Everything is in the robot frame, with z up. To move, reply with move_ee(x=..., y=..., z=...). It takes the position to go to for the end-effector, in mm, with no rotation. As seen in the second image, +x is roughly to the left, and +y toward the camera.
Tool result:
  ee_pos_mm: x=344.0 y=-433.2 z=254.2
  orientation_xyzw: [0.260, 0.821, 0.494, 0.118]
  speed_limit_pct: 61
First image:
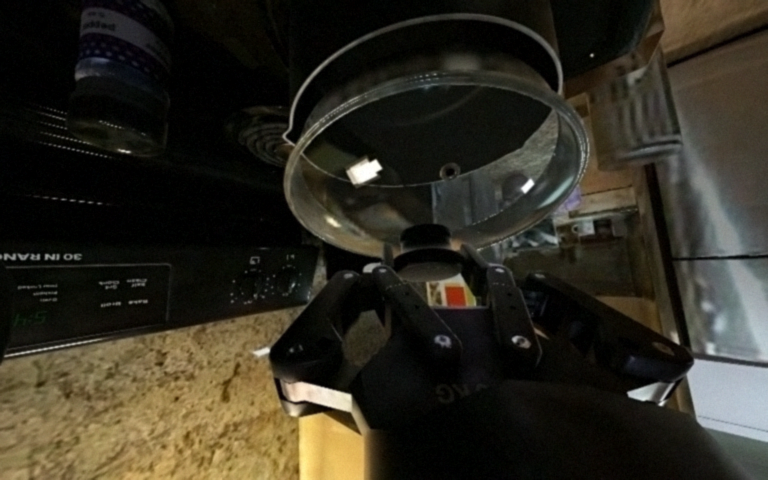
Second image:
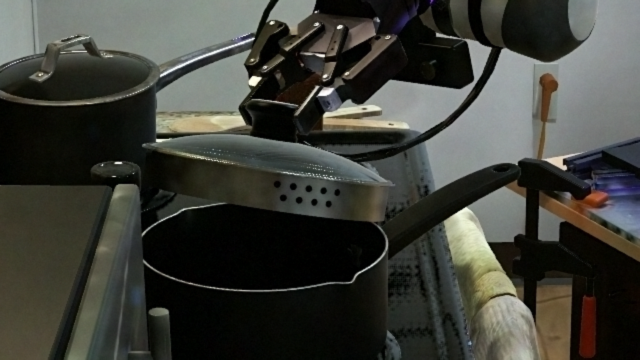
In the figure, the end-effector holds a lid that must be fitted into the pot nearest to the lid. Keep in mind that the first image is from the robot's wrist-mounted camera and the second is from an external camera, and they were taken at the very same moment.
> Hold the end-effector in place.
move_ee(x=344.0, y=-433.2, z=254.2)
